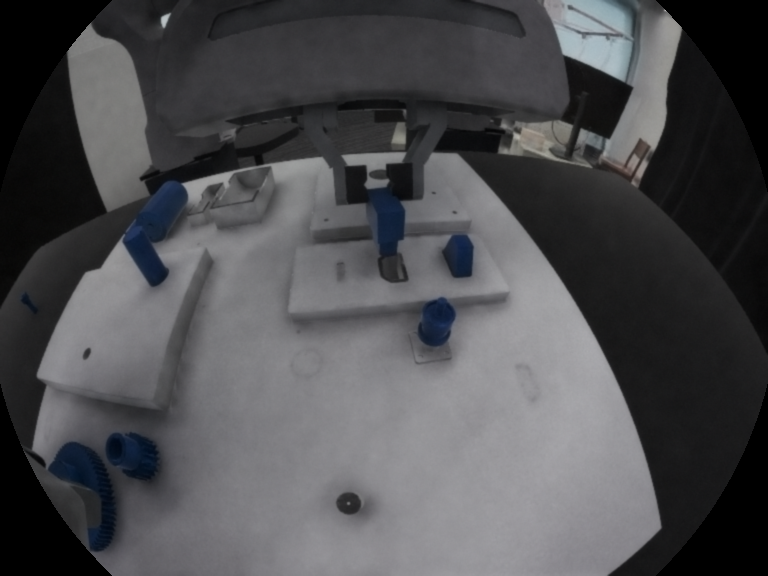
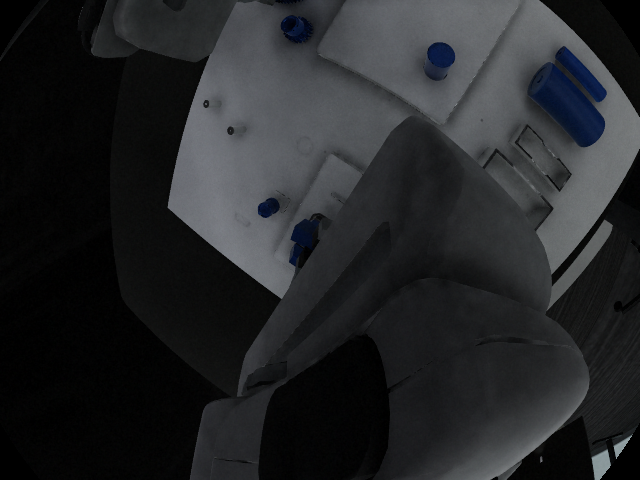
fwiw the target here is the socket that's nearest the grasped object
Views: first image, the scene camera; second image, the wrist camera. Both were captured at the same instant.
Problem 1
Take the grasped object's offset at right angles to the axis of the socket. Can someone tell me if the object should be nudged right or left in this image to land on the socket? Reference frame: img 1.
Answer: It should be nudged right.
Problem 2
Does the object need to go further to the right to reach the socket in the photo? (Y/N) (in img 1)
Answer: Y
